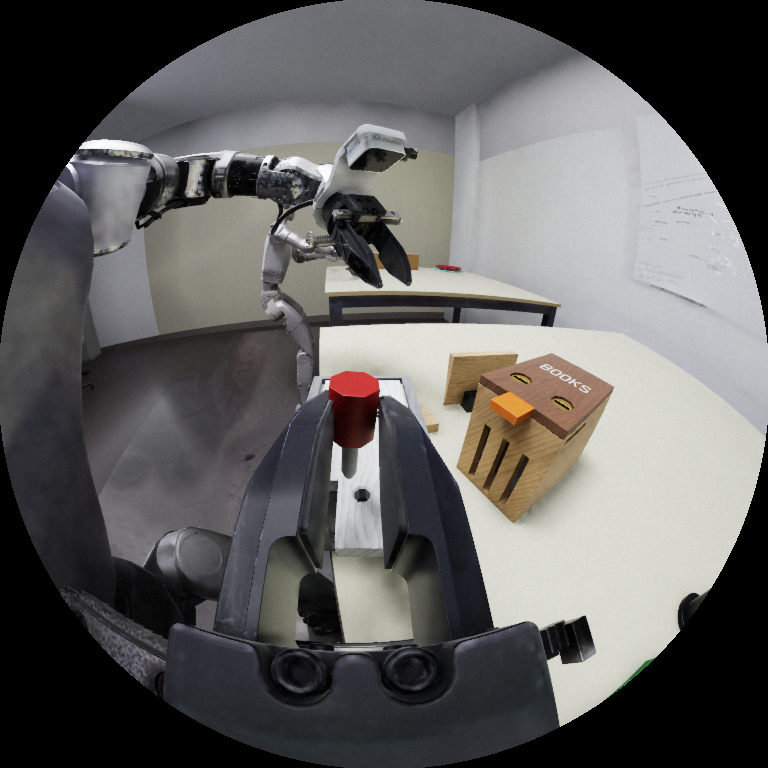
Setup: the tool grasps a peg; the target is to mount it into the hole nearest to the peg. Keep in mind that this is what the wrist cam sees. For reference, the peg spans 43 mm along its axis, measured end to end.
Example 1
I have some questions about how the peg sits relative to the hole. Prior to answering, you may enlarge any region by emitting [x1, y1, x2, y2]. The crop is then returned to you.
[270, 410, 400, 540]
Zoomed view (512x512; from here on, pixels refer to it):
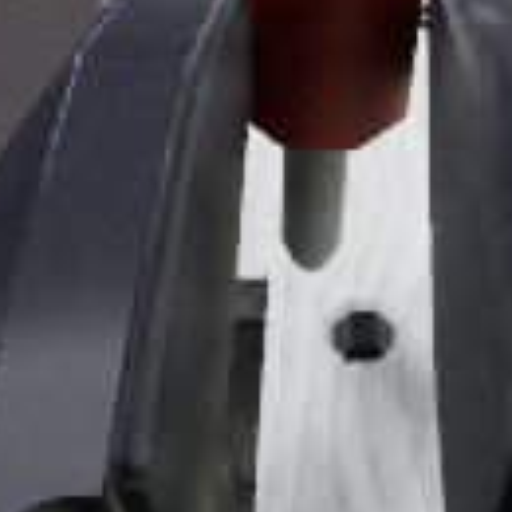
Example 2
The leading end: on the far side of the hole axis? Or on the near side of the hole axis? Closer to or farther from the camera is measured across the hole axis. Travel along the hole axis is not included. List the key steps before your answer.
Leading end at (310, 261), hole at (363, 331)
Gap along the axis ≈ 15.0 mm
Pushed straight in, it lands at (318, 346)
Its miss has a component of 13.3 px to the near side
Scale that way ≈ 7.07 px/mm
Offset = 13.3 / 7.07 = 1.9 mm
=> Near side
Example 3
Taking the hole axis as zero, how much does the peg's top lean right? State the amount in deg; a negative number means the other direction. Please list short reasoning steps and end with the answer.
Leading end at (310, 261)
30 mm back along its center line: (323, 28)
If it were straight, that would be at (292, 26)
The difference has a component of 31.1 px right
At about 12.06 px/mm, that's 31.1 / 12.06 = 2.6 mm
Its top leans asin(2.6 / 30) = 5° that way, so its leading end points left
=> 5
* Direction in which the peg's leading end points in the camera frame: [-0.12, 0.86, 0.49]
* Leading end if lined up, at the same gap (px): (359, 245)
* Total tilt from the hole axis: 5°
